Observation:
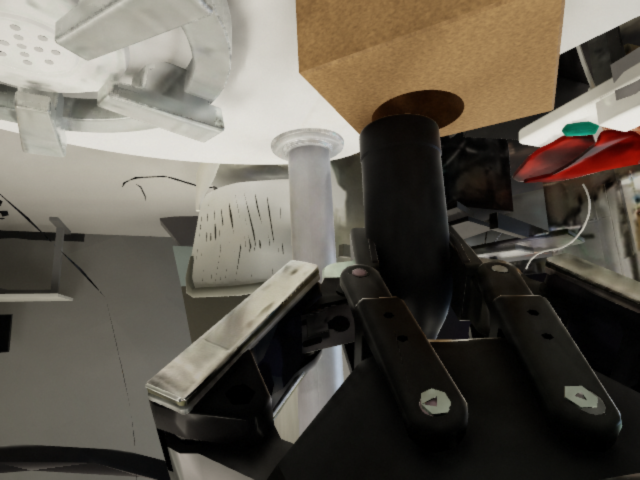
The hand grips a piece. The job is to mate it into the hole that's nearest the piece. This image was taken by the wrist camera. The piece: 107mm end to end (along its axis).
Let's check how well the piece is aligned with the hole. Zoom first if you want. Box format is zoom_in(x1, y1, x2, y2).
zoom_in(200, 0, 580, 380)
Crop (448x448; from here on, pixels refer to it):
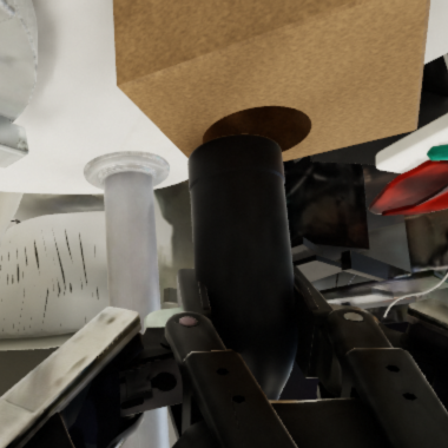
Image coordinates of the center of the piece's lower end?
(233, 154)
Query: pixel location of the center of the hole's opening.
(255, 135)
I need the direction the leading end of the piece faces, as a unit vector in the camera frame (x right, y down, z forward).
[-0.03, -0.98, 0.19]
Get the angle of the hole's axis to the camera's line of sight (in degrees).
64 deg
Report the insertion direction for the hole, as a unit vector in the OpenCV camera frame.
[-0.05, -0.98, 0.19]
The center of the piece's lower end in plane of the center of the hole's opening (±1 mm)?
yes
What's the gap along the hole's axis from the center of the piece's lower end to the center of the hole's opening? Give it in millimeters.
1 mm
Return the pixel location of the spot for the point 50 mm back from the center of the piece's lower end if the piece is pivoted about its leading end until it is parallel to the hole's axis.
(247, 297)
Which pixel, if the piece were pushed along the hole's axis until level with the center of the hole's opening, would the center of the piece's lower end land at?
(233, 152)
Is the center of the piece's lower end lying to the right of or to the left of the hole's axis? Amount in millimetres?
left, 8 mm
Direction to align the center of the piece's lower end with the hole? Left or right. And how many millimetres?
right, 8 mm
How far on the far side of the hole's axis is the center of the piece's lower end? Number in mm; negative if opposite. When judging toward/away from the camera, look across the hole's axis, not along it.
10
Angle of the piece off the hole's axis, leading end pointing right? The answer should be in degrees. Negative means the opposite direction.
1
